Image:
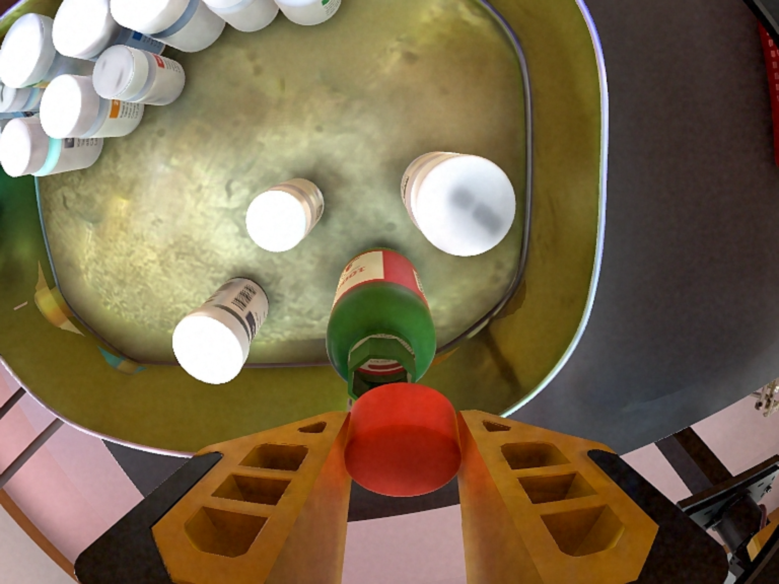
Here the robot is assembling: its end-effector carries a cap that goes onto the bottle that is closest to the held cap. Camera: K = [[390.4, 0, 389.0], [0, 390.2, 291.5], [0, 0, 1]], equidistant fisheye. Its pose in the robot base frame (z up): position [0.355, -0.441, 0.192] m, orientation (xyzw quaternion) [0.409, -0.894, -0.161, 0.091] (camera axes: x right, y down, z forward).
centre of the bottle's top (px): [381, 384]
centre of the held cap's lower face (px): [402, 422]
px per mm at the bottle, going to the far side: 2.7
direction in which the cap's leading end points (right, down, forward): [0.03, -0.44, 0.90]

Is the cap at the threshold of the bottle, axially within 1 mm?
no
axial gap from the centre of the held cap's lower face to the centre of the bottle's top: 21.8 mm
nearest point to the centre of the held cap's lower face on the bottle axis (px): [382, 431]
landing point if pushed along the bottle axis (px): [398, 375]

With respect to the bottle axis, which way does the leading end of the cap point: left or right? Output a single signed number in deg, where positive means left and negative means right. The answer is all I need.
-4

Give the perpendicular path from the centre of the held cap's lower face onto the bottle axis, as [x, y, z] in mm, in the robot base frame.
[1.0, 6.0, 0.0]

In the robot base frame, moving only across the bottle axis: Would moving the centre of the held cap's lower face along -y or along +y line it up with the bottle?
+y

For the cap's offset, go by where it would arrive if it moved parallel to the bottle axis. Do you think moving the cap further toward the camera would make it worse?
Yes

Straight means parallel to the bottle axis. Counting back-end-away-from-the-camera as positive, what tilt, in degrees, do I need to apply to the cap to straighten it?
-5 degrees

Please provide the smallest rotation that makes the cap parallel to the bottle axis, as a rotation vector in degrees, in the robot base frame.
[6, 2, 0]
